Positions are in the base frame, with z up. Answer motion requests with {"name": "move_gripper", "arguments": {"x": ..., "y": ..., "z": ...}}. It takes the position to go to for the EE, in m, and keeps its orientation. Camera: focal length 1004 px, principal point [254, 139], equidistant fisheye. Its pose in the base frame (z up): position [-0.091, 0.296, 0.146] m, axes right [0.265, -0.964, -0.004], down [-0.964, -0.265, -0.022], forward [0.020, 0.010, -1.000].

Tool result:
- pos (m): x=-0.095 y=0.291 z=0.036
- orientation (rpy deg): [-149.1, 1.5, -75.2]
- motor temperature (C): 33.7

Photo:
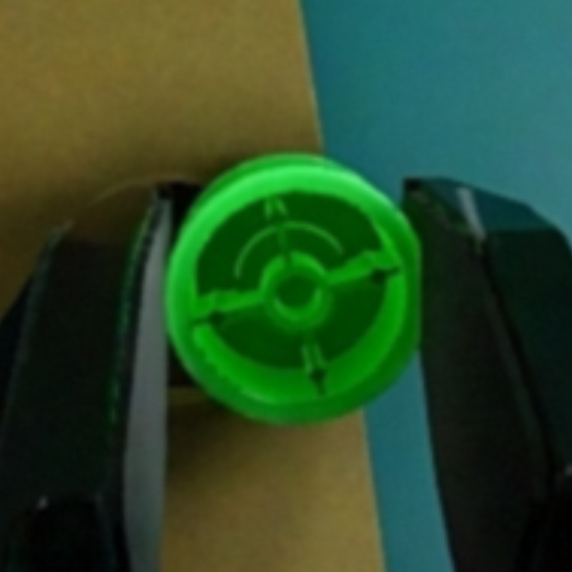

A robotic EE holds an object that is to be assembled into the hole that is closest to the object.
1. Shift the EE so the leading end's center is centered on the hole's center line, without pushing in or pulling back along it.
{"name": "move_gripper", "arguments": {"x": -0.102, "y": 0.304, "z": 0.036}}
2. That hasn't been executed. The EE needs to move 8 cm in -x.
{"name": "move_gripper", "arguments": {"x": -0.175, "y": 0.291, "z": 0.036}}
